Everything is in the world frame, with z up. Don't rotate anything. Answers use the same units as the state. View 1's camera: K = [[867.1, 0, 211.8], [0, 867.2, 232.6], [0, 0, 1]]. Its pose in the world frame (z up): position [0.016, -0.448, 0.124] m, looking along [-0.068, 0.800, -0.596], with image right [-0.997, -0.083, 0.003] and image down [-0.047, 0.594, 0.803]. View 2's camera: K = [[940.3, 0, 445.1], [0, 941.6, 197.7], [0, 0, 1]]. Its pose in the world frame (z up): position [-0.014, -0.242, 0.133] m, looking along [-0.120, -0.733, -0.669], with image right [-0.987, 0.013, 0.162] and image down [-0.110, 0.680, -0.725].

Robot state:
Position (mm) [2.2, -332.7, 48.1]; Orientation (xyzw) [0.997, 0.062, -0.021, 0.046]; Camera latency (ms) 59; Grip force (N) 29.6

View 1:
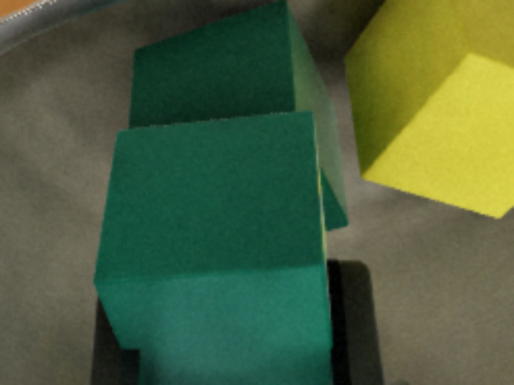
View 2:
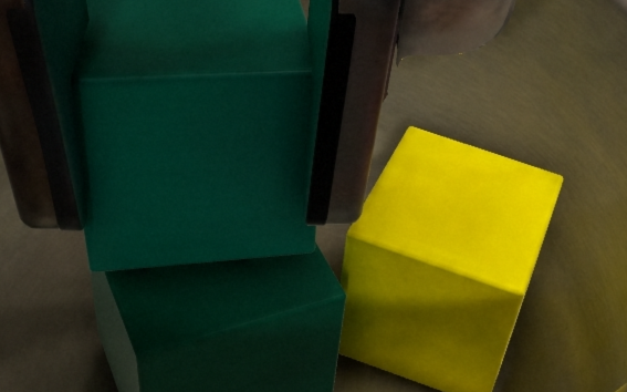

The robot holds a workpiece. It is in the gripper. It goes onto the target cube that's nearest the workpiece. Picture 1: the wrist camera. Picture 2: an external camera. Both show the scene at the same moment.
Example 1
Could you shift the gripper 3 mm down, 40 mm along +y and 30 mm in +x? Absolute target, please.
[32.2, -292.7, 45.1]
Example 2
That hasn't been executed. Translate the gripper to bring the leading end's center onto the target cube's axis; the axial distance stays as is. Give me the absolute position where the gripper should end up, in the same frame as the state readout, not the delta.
[-0.9, -325.7, 48.1]
